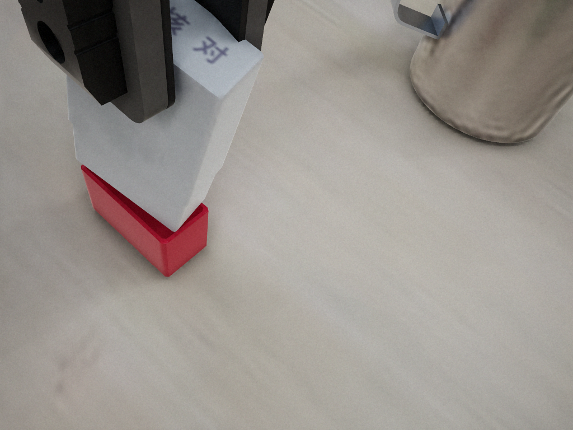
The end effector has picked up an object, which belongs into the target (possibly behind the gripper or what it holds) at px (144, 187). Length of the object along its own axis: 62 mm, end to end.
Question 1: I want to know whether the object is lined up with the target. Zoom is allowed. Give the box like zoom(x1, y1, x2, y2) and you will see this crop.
zoom(10, 90, 250, 330)
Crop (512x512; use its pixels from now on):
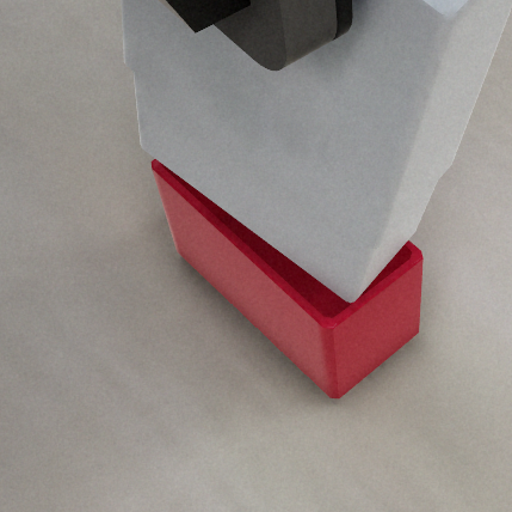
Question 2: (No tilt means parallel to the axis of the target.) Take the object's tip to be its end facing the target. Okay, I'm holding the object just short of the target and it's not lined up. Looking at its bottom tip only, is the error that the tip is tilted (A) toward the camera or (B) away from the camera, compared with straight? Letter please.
B
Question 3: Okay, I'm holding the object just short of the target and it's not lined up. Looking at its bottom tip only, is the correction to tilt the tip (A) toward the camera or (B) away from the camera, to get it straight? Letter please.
A
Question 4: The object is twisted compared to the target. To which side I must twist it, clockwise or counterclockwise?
Clockwise
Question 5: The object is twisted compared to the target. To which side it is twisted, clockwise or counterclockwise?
Counterclockwise
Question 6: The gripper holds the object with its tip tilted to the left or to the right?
The tip is tilted to the left.
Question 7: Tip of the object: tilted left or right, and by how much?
Left by 7°
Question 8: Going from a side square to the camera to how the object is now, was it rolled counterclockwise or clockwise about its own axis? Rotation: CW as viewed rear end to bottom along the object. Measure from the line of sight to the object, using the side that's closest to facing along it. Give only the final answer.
clockwise
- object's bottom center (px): (282, 187)
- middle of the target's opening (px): (286, 208)
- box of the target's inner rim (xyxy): [156, 106, 417, 323]
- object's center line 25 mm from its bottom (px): (298, 87)
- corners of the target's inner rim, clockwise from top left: (156, 162), (248, 106), (417, 254), (329, 323)
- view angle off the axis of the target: 36°
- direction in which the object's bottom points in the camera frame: [-0.33, 0.39, 0.86]
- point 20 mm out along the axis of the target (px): (273, 111)
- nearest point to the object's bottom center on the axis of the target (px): (283, 185)
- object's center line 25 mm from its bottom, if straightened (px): (264, 54)
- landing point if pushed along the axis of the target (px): (285, 210)
